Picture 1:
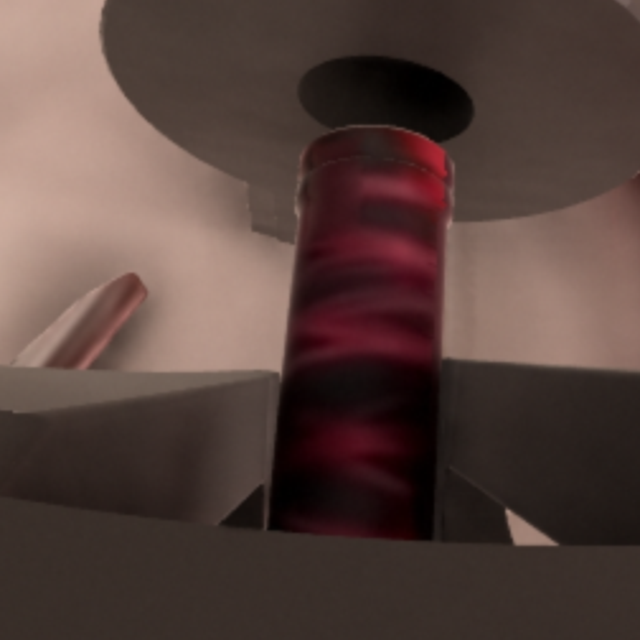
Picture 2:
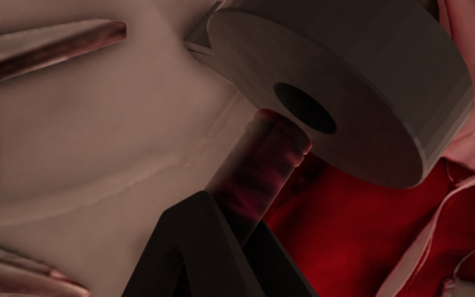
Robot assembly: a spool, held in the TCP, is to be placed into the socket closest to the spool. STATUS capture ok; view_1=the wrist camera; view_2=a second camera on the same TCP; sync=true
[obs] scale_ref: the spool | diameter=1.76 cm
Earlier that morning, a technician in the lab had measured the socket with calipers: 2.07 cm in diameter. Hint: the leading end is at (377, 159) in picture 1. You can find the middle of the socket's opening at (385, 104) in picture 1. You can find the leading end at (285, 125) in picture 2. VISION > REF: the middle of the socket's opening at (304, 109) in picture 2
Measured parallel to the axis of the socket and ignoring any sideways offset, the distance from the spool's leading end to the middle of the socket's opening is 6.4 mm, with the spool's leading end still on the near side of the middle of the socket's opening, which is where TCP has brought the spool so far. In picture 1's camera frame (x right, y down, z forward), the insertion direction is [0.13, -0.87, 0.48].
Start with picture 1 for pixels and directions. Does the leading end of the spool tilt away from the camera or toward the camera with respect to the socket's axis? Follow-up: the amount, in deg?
3 degrees away
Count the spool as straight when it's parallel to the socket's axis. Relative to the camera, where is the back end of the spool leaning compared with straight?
Toward the camera
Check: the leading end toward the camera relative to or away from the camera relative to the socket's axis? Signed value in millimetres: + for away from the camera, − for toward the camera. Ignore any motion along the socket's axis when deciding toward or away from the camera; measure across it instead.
1.6
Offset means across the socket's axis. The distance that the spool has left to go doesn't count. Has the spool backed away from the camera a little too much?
Yes
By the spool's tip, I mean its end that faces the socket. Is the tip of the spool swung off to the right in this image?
No.
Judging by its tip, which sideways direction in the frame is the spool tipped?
Left
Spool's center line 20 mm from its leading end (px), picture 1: (365, 325)
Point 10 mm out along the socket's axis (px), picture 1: (373, 182)
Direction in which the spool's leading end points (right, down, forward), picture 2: [0.57, -0.81, 0.14]
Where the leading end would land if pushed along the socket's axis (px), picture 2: (300, 107)
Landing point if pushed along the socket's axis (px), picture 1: (385, 111)
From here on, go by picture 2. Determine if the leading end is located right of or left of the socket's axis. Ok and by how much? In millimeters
1.0 mm left
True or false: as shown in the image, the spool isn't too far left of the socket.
False
